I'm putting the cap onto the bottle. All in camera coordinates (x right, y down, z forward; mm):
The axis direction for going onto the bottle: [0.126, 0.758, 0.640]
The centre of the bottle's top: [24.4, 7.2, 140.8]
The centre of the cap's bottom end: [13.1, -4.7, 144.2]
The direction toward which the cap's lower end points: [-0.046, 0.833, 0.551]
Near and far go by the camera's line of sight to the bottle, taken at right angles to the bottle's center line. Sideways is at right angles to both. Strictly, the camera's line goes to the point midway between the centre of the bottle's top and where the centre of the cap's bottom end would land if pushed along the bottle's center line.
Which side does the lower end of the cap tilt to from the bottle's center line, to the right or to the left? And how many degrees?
left, 9°
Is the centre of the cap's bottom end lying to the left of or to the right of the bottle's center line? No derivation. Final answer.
left
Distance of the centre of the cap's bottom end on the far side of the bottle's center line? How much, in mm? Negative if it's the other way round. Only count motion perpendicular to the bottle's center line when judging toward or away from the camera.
10
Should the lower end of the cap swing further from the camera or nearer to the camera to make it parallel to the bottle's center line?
further
